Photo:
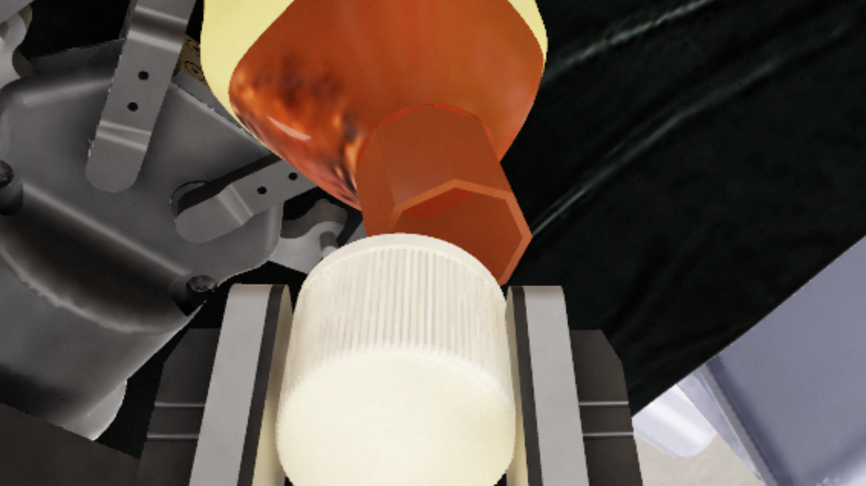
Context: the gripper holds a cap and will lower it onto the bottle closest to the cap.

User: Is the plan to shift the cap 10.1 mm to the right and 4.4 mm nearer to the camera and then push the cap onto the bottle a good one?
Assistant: Not yet. Swing the cap's rear end 10° to the right and 9° further from the camera, pivoting on its leading end. Then make that move, and push it straight on.
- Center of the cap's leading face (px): [403, 319]
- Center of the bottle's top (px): [453, 246]
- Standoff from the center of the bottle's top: 7.2 mm
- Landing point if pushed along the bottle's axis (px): [395, 287]
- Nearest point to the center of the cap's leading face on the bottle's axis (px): [464, 277]
